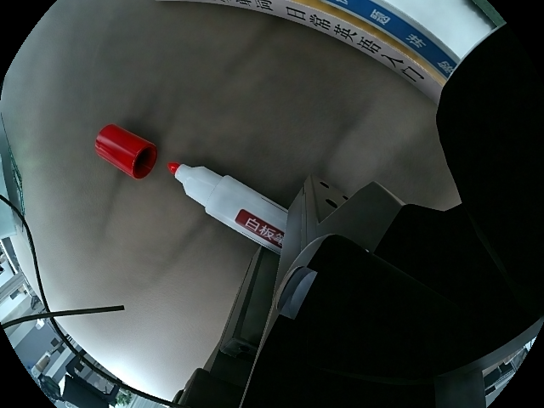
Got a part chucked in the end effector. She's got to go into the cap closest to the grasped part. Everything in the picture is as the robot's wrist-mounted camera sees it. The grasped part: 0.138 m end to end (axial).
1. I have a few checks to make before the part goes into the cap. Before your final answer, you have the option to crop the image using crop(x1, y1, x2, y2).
crop(120, 110, 260, 250)
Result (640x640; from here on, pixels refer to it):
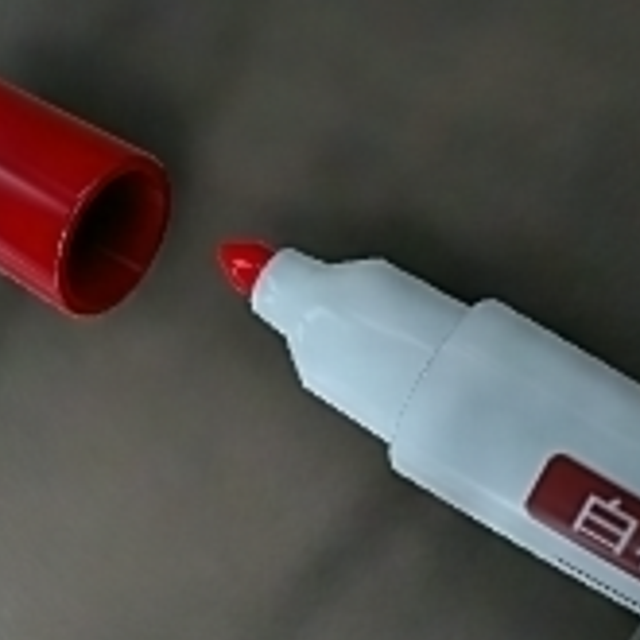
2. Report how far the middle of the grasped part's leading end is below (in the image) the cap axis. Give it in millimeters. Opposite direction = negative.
-4
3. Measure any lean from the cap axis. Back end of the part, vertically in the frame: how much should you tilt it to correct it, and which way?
4°, up
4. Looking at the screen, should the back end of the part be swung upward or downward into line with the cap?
upward
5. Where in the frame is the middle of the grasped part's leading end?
(224, 249)
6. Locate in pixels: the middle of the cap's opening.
(117, 238)
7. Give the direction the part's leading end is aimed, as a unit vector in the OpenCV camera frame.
[-0.86, -0.50, -0.05]
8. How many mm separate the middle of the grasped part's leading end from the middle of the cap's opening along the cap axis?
11 mm
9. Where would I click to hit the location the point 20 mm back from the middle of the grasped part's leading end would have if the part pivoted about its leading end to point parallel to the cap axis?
(407, 344)
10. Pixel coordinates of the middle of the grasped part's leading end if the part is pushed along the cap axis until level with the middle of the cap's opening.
(136, 202)
